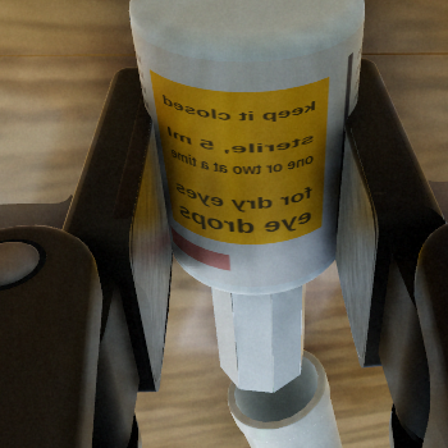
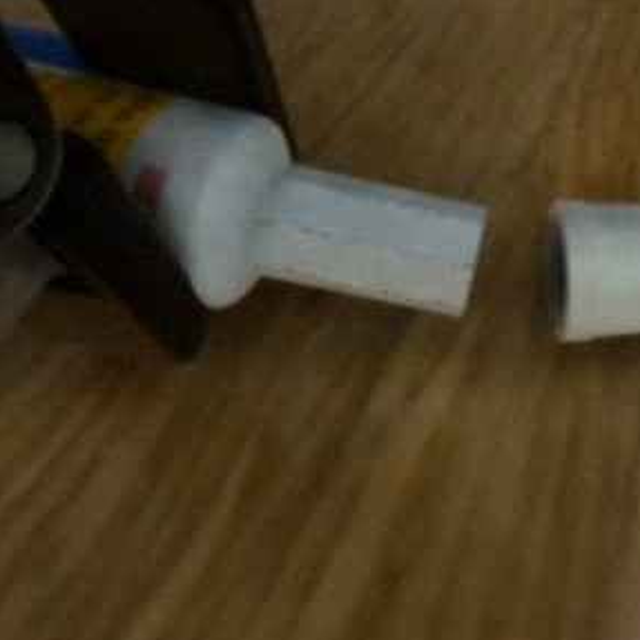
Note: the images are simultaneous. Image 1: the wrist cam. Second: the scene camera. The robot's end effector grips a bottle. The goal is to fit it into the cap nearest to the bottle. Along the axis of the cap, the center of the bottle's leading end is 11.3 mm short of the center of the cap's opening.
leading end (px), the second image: (474, 262)
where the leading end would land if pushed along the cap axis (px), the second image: (557, 259)

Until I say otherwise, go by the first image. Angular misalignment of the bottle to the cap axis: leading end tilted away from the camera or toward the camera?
away

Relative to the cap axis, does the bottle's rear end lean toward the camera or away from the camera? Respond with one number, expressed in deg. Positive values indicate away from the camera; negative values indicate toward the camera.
-9
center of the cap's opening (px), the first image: (275, 385)
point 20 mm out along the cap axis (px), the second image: (410, 276)
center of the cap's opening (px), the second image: (555, 270)

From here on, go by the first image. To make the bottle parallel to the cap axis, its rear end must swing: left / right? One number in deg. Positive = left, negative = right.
11

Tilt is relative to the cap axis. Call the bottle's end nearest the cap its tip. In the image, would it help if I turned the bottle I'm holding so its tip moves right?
Yes
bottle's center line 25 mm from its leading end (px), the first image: (258, 255)
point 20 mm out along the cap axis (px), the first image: (248, 311)

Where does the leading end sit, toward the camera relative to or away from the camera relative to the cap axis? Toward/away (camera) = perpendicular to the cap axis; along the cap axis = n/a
toward

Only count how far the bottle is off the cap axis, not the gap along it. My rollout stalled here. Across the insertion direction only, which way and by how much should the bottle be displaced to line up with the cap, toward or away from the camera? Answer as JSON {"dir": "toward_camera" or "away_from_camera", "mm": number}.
{"dir": "away_from_camera", "mm": 2.9}
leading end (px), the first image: (262, 356)
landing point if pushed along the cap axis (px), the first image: (277, 397)
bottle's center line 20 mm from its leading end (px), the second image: (325, 229)

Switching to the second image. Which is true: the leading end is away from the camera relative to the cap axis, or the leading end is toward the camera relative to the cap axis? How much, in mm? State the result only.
2.5 mm toward

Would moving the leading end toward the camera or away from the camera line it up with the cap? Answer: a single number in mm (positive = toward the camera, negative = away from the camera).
-2.5
